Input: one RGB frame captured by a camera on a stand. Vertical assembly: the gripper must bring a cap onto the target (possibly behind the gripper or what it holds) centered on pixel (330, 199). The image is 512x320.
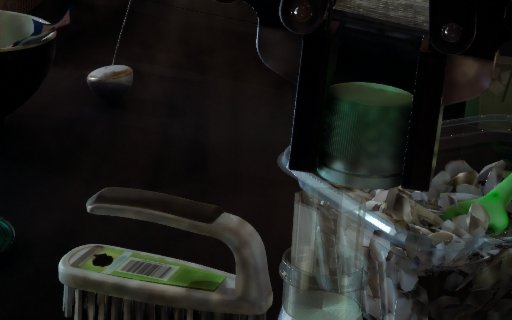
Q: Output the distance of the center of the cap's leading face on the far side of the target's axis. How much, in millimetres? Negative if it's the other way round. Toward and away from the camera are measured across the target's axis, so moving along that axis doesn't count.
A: 2
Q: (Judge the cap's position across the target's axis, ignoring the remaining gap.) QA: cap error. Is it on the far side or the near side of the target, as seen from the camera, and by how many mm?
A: Far side, 2 mm
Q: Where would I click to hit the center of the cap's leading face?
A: [362, 173]
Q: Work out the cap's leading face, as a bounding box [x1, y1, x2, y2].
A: [316, 158, 407, 189]
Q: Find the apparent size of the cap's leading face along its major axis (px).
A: 91
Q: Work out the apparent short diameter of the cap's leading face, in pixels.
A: 30
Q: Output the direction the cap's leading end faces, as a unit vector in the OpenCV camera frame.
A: [-0.08, 0.94, 0.32]
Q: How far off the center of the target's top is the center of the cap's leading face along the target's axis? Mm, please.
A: 8 mm
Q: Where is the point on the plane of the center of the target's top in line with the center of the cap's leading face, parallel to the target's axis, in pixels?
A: [359, 200]
